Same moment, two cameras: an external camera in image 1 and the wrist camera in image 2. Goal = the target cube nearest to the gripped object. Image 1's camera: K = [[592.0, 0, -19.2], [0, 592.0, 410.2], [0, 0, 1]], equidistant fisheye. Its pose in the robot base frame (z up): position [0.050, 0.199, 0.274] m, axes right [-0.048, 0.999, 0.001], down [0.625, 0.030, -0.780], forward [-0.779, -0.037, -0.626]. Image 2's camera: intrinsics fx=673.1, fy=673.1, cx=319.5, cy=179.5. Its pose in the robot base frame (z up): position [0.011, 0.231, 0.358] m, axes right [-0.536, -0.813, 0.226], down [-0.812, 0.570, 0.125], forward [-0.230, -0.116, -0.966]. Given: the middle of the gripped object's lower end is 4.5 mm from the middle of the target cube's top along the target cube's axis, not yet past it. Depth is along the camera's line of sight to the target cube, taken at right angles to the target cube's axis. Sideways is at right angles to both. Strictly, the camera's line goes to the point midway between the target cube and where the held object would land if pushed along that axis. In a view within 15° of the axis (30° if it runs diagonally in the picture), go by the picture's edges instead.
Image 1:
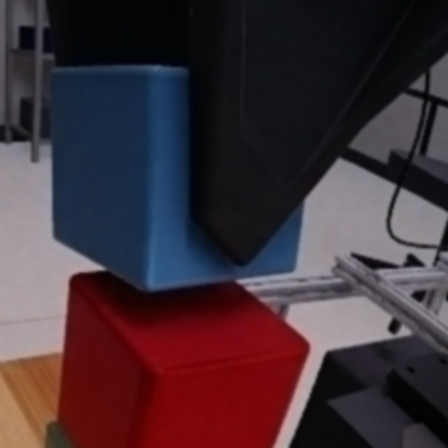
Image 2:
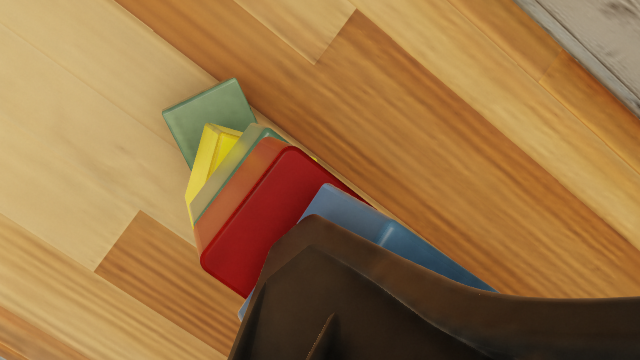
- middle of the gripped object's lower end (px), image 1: (171, 255)
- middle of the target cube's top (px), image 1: (189, 306)
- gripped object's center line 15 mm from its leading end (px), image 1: (176, 162)
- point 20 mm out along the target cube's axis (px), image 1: (212, 179)
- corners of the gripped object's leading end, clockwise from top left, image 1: (50, 241), (188, 227), (298, 275), (144, 296)
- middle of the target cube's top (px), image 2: (302, 246)
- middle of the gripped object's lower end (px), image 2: (338, 283)
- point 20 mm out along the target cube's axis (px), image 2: (327, 273)
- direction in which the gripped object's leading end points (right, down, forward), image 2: [-0.33, -0.19, 0.92]
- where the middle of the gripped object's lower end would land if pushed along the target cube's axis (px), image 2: (333, 277)
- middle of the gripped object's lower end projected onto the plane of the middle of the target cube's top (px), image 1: (167, 279)

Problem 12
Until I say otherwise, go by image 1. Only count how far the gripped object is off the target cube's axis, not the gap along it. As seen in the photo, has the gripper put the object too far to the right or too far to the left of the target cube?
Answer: It has put it too far to the left.

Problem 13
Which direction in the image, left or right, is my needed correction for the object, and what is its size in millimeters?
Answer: Right, 4 mm

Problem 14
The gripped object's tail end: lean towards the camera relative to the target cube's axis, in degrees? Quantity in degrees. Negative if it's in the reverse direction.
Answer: -5.7

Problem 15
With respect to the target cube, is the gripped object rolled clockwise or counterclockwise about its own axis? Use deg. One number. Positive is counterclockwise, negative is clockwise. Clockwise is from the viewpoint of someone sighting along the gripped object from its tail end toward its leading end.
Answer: 3.7

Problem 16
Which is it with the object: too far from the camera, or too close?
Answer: Too far from the camera, 8 mm.

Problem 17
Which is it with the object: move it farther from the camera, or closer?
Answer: Move it closer to the camera, 8 mm.

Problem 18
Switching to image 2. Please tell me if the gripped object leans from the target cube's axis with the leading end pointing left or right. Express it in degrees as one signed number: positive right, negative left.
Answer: -6.6

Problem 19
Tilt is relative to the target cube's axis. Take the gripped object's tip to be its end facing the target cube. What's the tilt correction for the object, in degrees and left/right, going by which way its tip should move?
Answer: 6.6° right

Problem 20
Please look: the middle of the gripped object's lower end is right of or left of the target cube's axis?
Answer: right

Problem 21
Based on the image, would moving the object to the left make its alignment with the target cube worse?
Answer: No
